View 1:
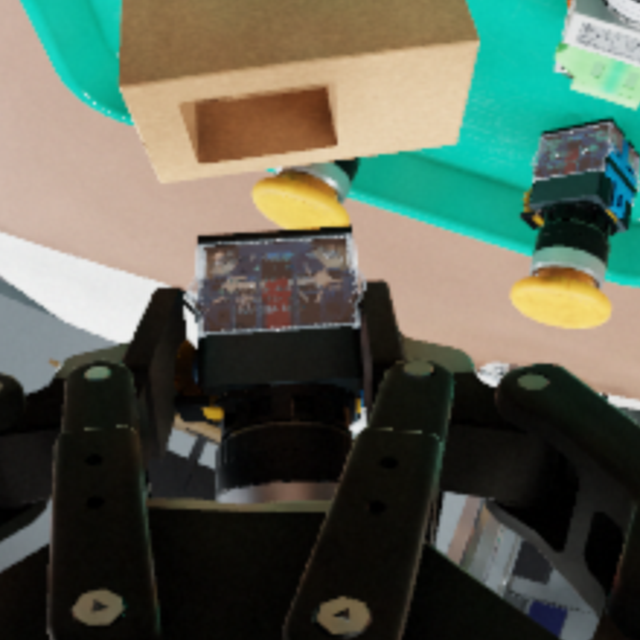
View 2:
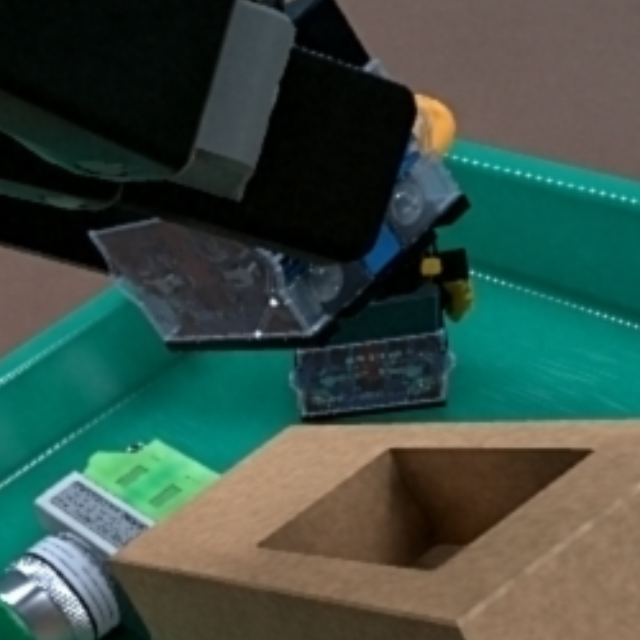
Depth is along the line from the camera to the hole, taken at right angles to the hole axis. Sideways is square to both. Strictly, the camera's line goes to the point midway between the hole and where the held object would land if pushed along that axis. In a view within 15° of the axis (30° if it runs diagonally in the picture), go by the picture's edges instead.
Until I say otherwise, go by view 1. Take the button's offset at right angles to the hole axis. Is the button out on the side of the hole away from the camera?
Yes

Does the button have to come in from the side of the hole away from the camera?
Yes

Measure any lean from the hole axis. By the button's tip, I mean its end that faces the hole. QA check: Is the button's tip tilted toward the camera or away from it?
The tip is tilted 9° away from the camera.

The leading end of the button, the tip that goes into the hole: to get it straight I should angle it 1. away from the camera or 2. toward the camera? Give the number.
2

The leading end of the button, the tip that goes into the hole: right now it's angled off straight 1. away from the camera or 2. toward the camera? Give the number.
1

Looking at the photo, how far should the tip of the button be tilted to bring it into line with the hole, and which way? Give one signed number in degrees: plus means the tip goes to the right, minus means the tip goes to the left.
-4°

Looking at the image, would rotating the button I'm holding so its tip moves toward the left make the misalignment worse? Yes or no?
No
